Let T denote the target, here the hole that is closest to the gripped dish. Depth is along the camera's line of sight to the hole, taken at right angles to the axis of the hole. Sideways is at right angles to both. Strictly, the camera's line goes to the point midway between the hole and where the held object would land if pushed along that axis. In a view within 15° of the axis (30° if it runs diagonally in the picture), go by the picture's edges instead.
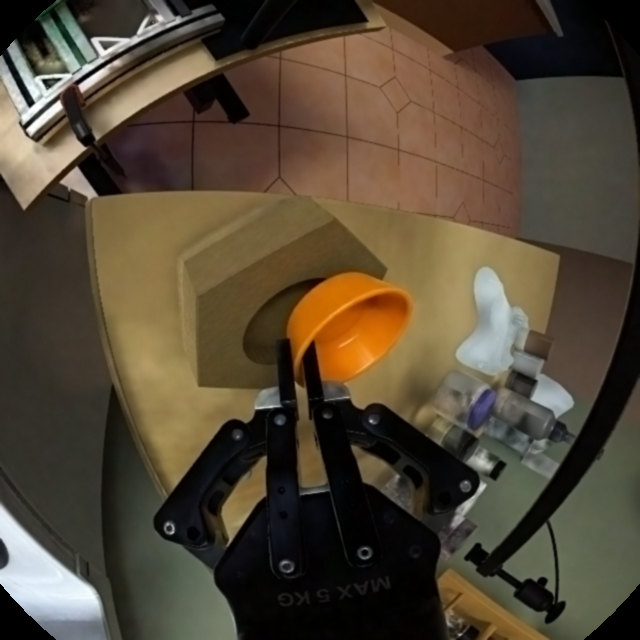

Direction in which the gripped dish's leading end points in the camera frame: [-0.49, -0.67, 0.56]

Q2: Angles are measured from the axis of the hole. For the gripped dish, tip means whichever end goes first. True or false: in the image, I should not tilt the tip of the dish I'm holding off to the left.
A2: False

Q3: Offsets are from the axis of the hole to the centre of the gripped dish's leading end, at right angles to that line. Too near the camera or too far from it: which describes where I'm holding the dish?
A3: Too near the camera.
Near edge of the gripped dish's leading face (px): (314, 284)
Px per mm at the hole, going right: 1.6
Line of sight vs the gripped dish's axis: 56°
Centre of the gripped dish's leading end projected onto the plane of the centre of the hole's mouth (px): (322, 301)

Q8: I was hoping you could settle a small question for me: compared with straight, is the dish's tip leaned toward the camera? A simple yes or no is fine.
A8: No
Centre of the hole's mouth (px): (297, 325)
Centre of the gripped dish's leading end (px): (332, 312)
